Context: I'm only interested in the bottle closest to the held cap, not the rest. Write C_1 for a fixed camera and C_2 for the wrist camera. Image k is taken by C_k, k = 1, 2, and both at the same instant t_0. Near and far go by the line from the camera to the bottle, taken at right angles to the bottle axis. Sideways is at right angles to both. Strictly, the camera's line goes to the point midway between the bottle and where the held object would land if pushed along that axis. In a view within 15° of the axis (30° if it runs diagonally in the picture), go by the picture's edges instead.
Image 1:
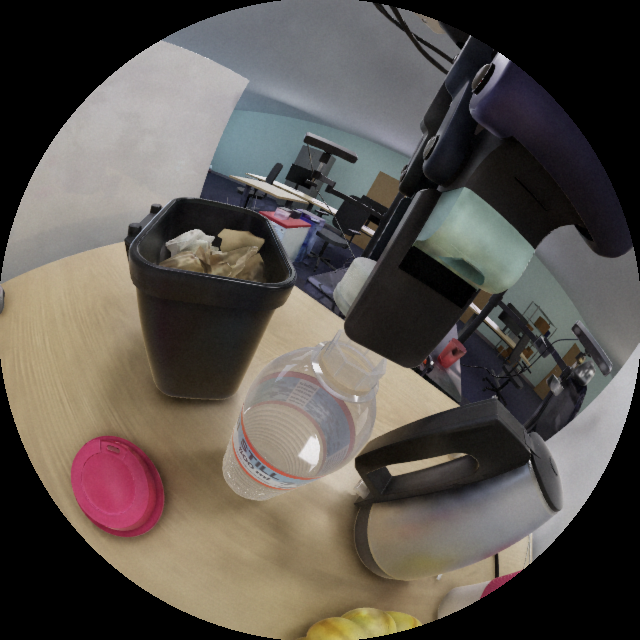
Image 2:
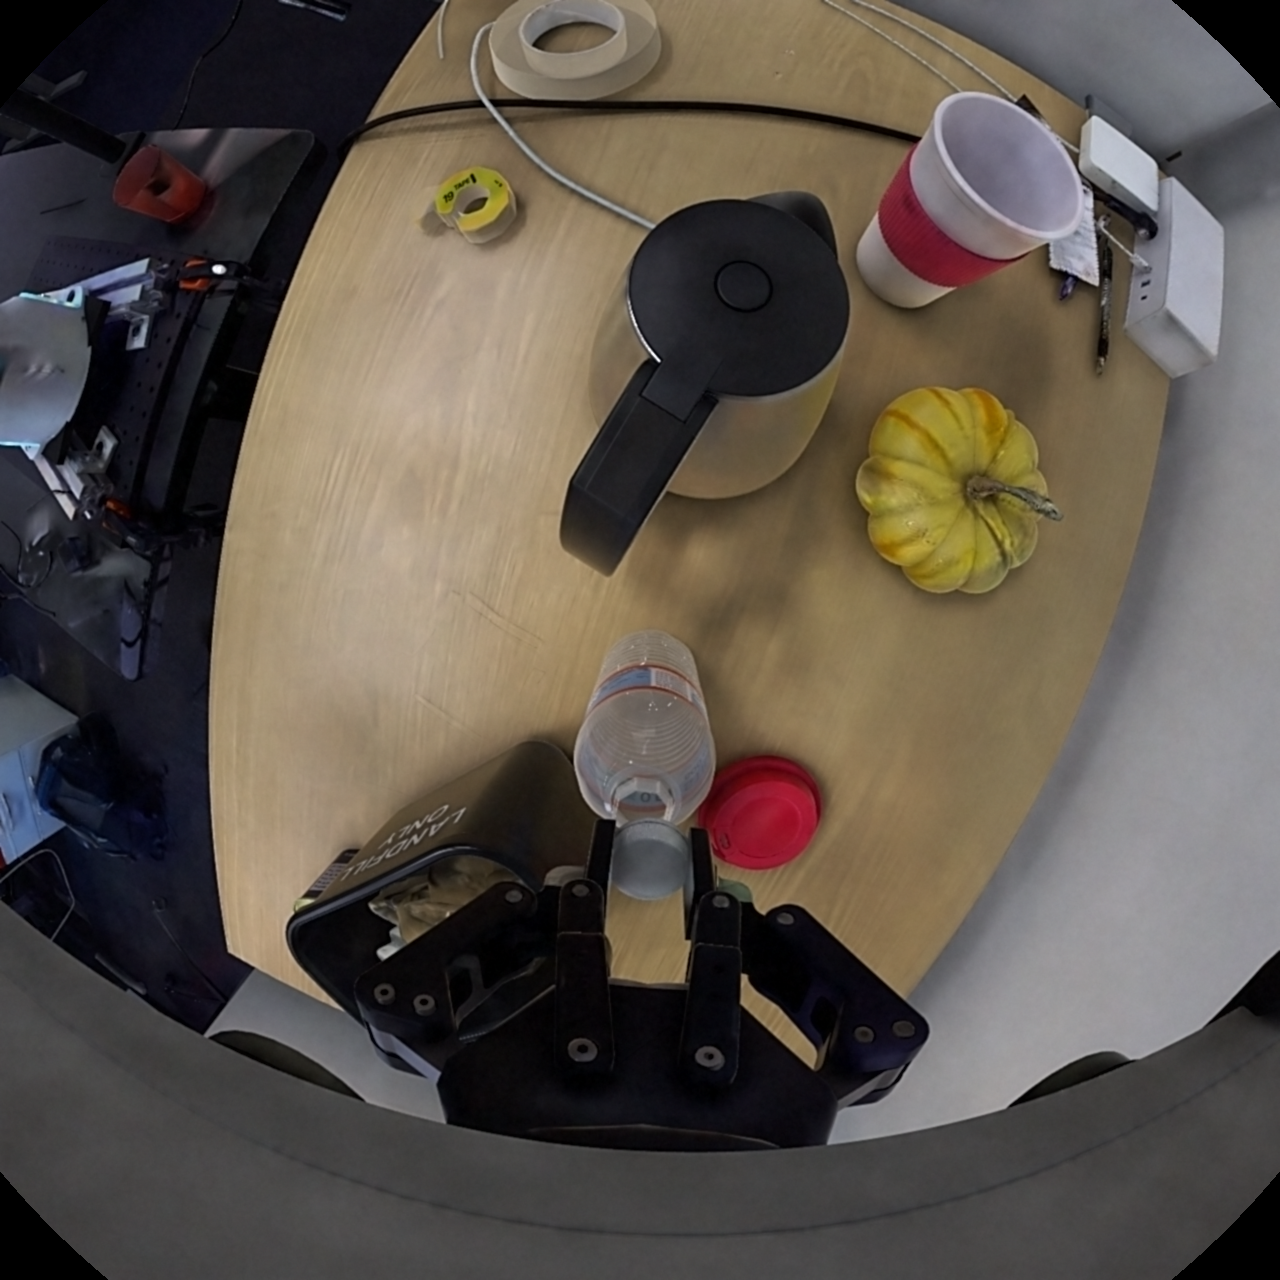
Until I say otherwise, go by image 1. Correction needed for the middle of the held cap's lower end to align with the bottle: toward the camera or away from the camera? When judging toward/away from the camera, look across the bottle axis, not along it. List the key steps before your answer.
Image 1: leading end at (374, 313), bottle at (362, 350)
Image 2: leading end at (649, 850), bottle at (641, 814)
Let g be the gap along the axis, d the offset away from image 1's camera, and s the offset to the right in image 1
s ≈ -4.1 mm
In image 1 it looks 11.2 mm out along the axis: 0.85 g + 0.53 d + 0.02 s = 11.2
In image 2 it looks 3.4 mm across the axis (right is positive): -0.94 d + 0.33 s = 3.4
Solving: g = 16.4 mm, d = -5.1 mm
Answer: Away

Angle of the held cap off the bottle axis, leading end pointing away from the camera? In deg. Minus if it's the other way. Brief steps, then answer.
If it were straight, the held cap would be seen about 68° from end-on
It's seen about 68° from end-on
Its back end leans 68 - 68 = 0°
Answer: 0

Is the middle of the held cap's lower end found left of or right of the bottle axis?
Left

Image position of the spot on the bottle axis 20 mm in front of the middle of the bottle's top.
(394, 308)

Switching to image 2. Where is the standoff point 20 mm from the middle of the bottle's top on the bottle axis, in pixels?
(640, 843)

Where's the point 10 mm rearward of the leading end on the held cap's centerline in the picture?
(648, 867)

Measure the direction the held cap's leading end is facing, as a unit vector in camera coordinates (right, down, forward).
[0.04, -0.25, 0.97]

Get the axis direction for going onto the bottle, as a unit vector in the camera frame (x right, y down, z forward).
[0.03, -0.23, 0.97]

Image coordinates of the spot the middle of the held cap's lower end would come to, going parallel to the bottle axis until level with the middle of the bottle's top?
(650, 826)

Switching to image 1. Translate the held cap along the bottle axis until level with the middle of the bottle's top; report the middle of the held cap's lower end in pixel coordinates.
(348, 349)
